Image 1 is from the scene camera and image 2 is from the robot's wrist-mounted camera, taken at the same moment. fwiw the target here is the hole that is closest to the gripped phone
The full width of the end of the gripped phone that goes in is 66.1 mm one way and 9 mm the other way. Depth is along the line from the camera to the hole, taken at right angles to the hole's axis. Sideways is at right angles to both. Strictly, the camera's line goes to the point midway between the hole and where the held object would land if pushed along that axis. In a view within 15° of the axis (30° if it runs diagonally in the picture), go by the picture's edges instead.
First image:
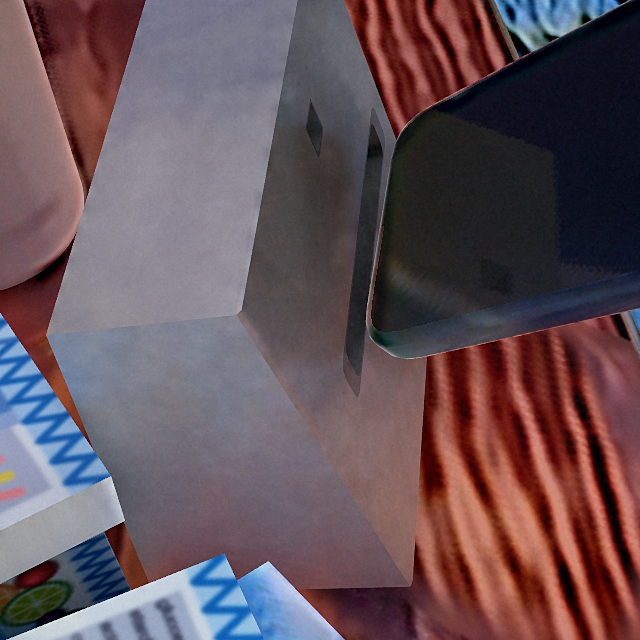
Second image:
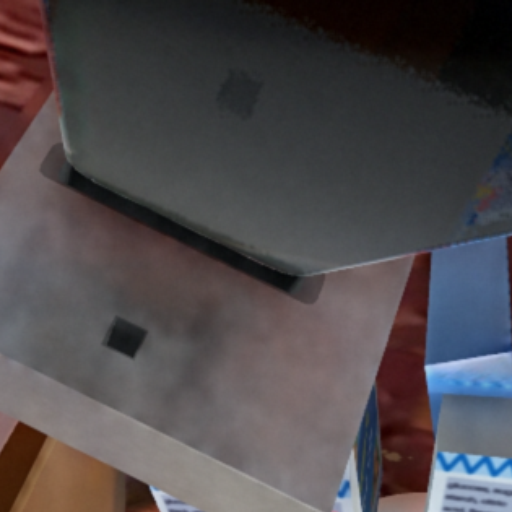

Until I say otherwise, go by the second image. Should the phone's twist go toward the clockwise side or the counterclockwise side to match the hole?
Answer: clockwise
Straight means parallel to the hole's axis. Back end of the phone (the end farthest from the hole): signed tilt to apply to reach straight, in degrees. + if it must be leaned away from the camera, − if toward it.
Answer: 25°
